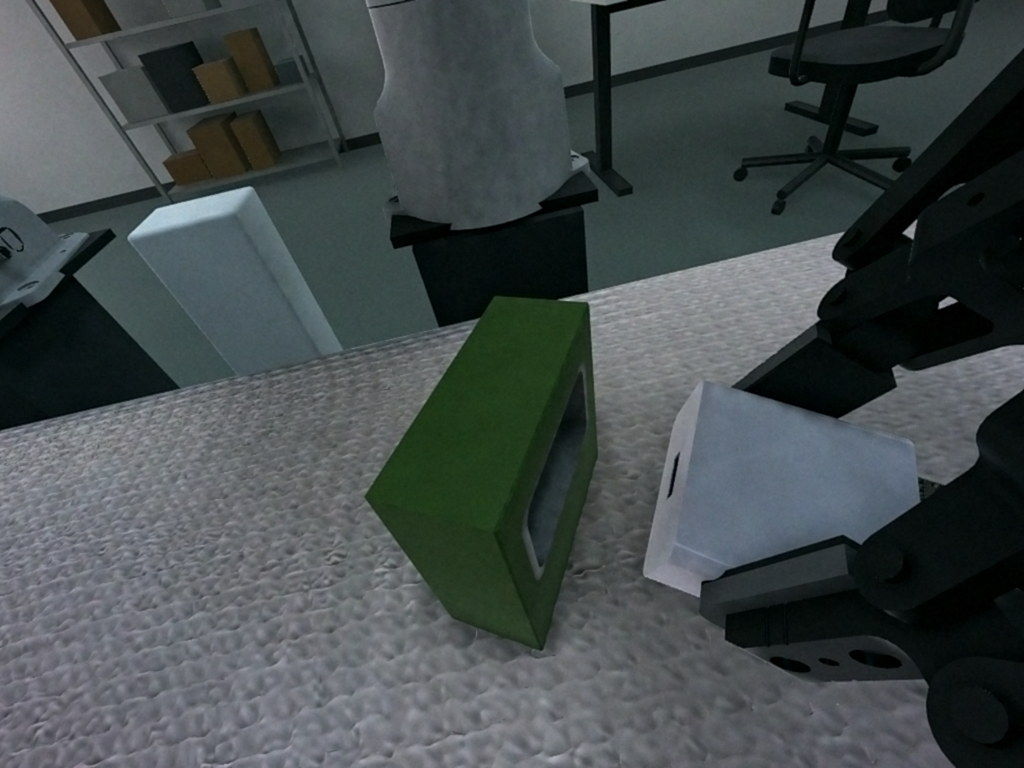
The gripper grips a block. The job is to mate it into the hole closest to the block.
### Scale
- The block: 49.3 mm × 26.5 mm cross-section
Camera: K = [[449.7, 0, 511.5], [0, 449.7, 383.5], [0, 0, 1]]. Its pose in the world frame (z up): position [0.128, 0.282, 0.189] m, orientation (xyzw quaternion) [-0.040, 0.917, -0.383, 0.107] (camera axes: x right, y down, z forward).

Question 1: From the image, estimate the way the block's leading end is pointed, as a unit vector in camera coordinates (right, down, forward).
[-0.94, -0.30, 0.19]

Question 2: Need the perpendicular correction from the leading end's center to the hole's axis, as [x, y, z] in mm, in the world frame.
[0.1, 0.6, -4.1]

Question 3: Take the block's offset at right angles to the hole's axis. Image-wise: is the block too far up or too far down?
Too far up

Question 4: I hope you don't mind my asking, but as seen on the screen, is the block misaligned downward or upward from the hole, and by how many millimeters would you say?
Upward, 2.8 mm

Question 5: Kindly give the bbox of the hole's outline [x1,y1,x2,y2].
[524, 364, 587, 573]

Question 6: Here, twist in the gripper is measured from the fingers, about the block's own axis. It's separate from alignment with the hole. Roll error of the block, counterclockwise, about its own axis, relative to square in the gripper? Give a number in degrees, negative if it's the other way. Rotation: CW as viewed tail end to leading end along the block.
10

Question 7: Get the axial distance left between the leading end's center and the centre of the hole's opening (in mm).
30.1 mm

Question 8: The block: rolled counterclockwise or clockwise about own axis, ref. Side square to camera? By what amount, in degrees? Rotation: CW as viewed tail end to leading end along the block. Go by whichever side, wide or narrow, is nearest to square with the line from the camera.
clockwise, 25°

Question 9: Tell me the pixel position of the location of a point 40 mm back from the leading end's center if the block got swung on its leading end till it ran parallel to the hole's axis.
x=858, y=511

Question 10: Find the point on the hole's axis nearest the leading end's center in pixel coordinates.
x=671, y=485

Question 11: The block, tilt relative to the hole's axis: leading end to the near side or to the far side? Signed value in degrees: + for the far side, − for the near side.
-12

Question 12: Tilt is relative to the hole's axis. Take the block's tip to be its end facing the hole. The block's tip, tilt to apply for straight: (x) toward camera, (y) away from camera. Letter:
y

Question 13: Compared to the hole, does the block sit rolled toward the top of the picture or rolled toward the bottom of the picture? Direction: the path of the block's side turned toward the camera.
down

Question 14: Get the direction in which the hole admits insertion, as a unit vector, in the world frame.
[0.98, -0.20, 0.00]

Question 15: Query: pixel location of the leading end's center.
x=673, y=475

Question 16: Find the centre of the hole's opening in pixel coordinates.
x=562, y=463

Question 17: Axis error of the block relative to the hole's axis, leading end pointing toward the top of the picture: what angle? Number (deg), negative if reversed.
8

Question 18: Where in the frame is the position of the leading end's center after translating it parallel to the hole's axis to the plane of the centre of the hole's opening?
x=561, y=453
